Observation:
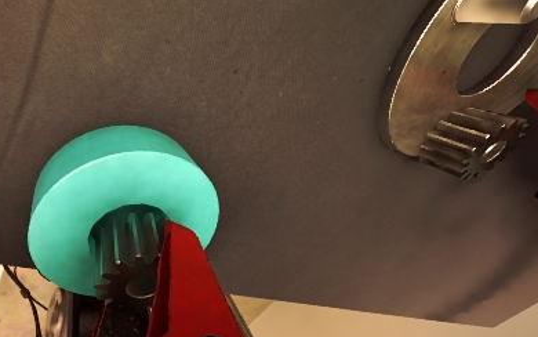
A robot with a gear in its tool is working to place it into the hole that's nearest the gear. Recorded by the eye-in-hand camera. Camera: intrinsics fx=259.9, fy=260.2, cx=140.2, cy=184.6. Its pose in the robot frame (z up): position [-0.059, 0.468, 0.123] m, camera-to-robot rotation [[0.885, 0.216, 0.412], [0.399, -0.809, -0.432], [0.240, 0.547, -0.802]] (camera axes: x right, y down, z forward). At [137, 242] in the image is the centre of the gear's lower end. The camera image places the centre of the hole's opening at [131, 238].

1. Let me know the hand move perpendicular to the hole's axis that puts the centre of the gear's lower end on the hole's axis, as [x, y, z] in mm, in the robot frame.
[-3.0, 0.4, 0.0]

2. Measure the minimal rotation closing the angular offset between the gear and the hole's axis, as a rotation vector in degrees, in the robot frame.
[-4, 5, 0]

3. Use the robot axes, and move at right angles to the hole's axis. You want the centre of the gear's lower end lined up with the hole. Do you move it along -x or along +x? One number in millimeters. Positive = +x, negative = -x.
-3

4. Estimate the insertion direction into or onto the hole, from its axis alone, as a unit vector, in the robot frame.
[0.00, 0.00, -1.00]

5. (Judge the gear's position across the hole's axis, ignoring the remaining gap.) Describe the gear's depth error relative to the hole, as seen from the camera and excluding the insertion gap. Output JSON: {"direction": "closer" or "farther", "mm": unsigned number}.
{"direction": "farther", "mm": 2}

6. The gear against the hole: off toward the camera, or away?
away

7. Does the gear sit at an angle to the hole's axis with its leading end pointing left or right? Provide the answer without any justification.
right

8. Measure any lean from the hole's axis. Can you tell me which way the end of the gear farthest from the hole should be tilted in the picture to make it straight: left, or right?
Right

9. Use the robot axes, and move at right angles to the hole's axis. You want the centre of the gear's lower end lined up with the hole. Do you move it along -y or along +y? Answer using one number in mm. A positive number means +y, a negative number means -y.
0

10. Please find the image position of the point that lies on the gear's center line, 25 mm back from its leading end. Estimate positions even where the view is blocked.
[143, 286]

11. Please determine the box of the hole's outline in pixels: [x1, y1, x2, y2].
[87, 203, 172, 267]

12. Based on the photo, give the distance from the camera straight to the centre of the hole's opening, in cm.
13.6 cm

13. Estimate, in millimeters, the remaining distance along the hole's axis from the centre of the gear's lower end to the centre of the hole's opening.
2 mm

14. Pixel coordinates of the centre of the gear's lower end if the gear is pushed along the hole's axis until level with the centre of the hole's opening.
[136, 239]

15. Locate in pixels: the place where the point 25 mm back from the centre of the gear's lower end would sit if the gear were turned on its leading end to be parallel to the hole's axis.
[150, 284]
